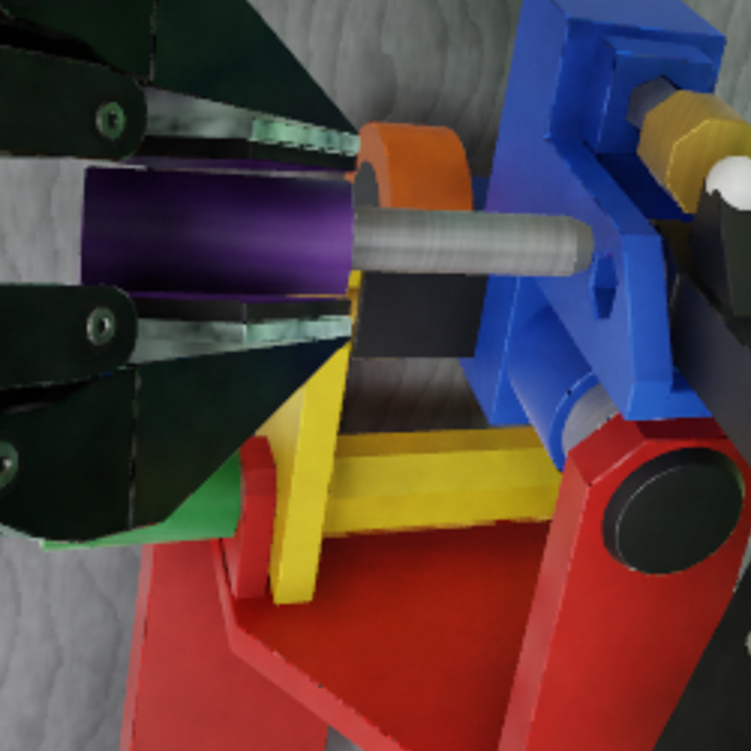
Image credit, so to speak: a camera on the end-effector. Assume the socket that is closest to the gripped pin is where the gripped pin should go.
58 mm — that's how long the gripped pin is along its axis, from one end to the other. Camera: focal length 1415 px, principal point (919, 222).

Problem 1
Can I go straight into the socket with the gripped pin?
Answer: Not yet. Tilt the gripped pin's tail end 4° closer to the camera, pivoting on its leading end. Move the gripped pin 5 mm down in the image and 3 mm farther from the camera. Then guide it straight in.

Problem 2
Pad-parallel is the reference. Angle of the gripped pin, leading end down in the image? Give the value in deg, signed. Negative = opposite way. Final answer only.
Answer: 0

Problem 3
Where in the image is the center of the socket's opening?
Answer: (603, 285)

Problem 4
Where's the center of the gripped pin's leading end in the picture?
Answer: (587, 246)

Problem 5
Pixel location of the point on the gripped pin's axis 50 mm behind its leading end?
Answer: (164, 231)

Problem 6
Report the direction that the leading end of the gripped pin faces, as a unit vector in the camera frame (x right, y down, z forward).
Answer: [0.87, 0.04, 0.49]

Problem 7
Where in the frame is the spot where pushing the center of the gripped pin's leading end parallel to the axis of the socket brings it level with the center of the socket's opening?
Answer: (612, 248)
